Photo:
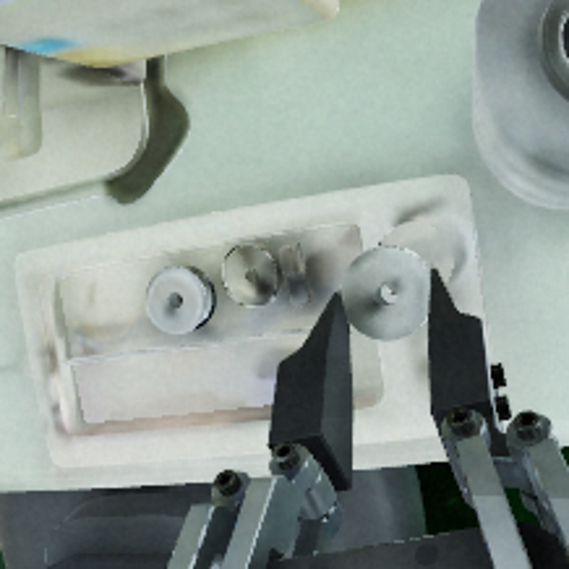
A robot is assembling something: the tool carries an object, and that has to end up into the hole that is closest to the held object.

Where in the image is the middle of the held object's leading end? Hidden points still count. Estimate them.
[392, 291]
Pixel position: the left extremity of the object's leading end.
[347, 291]
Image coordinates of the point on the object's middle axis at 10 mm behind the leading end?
[386, 293]
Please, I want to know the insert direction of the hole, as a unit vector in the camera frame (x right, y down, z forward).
[0.15, -0.13, 0.98]
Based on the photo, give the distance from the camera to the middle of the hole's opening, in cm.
26.0 cm
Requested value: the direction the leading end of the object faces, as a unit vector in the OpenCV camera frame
[0.18, -0.10, 0.98]
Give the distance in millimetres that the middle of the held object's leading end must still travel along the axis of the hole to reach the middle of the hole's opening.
Hard to tell when looking along the axis: probably 32 to 59 mm. A look from the side would help.
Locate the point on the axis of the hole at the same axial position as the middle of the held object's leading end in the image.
[396, 269]
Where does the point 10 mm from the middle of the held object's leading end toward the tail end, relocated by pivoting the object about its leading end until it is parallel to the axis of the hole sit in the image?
[387, 294]
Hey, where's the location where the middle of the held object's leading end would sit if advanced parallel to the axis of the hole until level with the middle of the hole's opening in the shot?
[409, 280]
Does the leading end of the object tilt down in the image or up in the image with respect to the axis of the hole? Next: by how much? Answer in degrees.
down, 1°
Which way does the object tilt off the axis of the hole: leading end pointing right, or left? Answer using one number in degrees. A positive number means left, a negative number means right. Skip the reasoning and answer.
-1
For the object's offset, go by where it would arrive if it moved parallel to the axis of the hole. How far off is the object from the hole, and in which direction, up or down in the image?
6.3 mm down
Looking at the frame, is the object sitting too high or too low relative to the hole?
Too low
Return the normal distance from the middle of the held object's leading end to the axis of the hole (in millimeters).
6.4 mm
